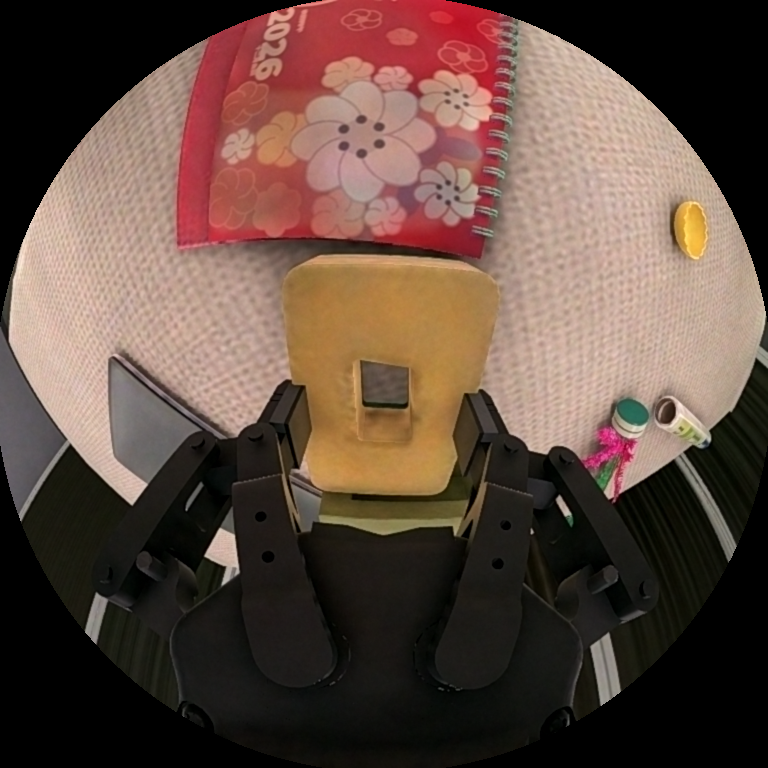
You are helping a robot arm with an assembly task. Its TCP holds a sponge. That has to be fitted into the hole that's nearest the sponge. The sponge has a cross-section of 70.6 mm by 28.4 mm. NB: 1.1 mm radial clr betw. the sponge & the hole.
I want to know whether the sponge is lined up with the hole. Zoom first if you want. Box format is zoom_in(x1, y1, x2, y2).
zoom_in(190, 160, 600, 570)
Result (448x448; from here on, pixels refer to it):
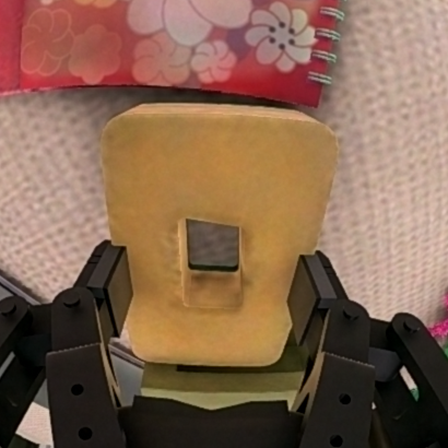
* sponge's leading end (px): [206, 343]
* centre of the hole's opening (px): [246, 348]
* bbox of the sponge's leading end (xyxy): [141, 320, 269, 367]
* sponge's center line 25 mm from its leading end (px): [208, 311]
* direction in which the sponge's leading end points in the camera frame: [-0.05, 0.83, 0.55]
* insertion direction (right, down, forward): [-0.08, 0.82, 0.56]
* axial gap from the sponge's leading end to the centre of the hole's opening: 1 mm
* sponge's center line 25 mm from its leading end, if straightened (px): [210, 311]
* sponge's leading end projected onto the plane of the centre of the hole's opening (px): [206, 345]

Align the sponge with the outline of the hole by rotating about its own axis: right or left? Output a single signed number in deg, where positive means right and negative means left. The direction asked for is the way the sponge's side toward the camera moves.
1

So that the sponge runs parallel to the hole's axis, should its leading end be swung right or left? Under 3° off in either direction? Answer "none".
none

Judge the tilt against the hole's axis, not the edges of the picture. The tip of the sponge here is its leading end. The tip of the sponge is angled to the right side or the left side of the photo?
It is angled to the right side.

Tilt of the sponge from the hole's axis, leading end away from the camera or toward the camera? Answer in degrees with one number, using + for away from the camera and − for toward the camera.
0

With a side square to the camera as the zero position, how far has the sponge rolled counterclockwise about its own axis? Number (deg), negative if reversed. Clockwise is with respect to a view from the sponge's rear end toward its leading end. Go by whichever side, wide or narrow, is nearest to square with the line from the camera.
1
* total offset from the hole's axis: 21 mm
